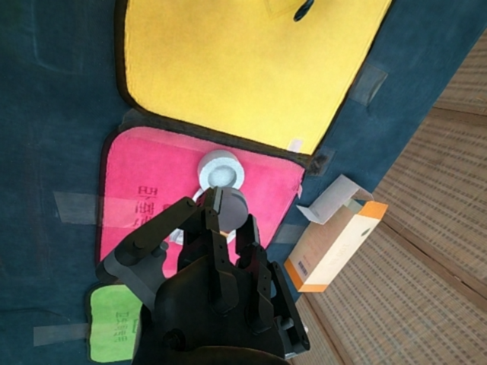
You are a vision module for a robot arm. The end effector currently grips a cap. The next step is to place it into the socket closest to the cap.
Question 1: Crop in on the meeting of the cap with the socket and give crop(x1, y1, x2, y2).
crop(150, 130, 270, 250)
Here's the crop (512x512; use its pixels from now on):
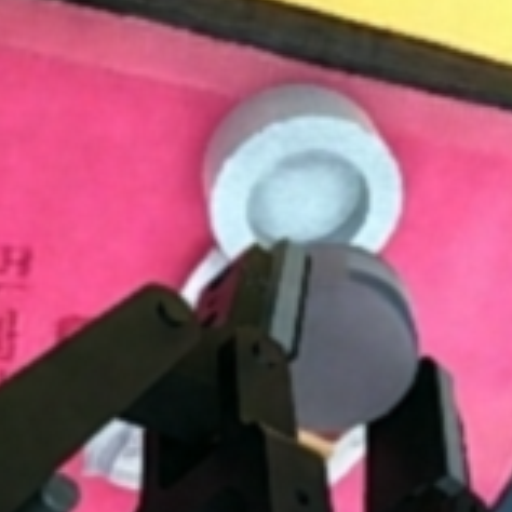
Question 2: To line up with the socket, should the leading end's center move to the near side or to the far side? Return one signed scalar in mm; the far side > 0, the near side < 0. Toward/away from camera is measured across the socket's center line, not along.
16
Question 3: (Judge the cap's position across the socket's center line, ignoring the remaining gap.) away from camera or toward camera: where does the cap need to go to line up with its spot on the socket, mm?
away from camera, 16 mm
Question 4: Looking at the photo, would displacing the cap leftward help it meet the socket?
No
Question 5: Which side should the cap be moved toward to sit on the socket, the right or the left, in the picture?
right
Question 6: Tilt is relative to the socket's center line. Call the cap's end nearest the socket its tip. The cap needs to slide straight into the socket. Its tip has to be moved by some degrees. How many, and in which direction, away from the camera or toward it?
9 degrees, toward the camera.
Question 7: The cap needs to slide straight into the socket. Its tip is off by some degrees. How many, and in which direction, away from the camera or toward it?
9 degrees, away from the camera.
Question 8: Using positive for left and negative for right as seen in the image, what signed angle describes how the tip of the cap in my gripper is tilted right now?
-8°
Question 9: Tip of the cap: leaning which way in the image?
Right
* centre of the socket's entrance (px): (309,206)
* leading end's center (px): (329,315)
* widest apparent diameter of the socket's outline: 126 px
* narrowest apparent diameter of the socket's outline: 107 px
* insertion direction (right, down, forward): [-0.27, -0.49, 0.83]
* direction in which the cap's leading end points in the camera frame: [-0.11, -0.41, 0.91]
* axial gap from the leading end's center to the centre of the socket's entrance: 77 mm
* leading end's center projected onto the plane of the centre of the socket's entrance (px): (278,172)
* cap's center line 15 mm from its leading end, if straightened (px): (343,354)
